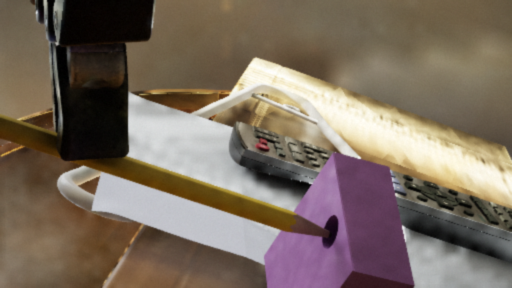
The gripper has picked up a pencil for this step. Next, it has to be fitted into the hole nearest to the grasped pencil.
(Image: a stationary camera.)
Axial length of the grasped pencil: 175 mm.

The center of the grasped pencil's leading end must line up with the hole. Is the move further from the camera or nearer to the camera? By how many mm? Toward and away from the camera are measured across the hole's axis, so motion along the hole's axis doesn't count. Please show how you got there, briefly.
Leading end at (331, 235), hole at (330, 232)
Gap along the axis ≈ 1.4 mm
Pushed straight in, it lands at (335, 236)
Its miss has a component of 6.1 px nearer to the camera
Scale that way ≈ 1.17 px/mm
Offset = 6.1 / 1.17 = 5.2 mm
Final answer: 5.2 mm further

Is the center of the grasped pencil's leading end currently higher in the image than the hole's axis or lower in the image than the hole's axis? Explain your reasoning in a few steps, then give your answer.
Leading end at (331, 235), hole at (330, 232)
Gap along the axis ≈ 1.4 mm
Pushed straight in, it lands at (335, 236)
Its miss has a component of 3.2 px toward the bottom of the picture
Scale that way ≈ 2.86 px/mm
Offset = 3.2 / 2.86 = 1.1 mm
Final answer: Lower

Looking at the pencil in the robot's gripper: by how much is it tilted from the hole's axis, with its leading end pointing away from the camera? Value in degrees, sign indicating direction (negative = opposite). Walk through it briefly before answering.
Leading end at (331, 235)
50 mm back along its center line: (202, 193)
If it were straight, that would be at (199, 203)
The difference has a component of 0.7 px nearer to the camera
At about 0.93 px/mm, that's 0.7 / 0.93 = 0.8 mm
Its rear end leans asin(0.8 / 50) = 1° that way, so its leading end points further from the camera
Final answer: +1
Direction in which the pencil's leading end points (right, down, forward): [0.89, 0.31, 0.35]
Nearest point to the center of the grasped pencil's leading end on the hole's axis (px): (326, 231)
